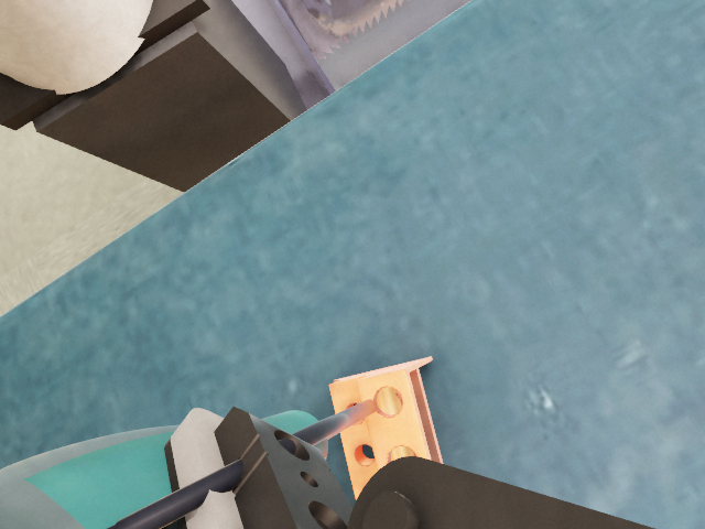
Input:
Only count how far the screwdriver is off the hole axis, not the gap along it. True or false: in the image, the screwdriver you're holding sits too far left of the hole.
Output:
True

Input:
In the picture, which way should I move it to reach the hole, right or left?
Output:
right

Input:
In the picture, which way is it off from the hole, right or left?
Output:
left
